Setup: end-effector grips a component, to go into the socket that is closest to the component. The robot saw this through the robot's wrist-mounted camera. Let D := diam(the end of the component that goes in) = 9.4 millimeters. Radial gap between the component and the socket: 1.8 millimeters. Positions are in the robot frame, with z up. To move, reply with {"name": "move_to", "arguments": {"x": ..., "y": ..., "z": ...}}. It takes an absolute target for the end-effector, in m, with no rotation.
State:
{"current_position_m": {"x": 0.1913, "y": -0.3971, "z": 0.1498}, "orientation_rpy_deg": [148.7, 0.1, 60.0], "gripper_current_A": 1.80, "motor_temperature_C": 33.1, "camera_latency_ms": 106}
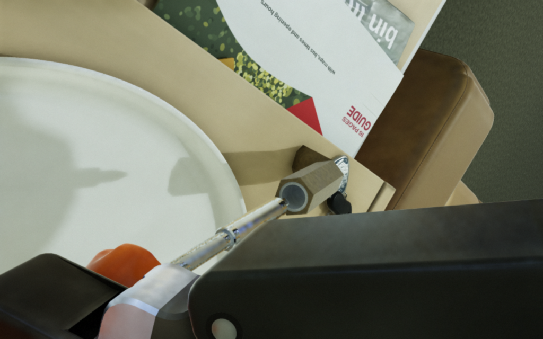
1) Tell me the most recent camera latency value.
106 ms
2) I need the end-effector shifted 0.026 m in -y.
{"name": "move_to", "arguments": {"x": 0.1913, "y": -0.4231, "z": 0.1498}}
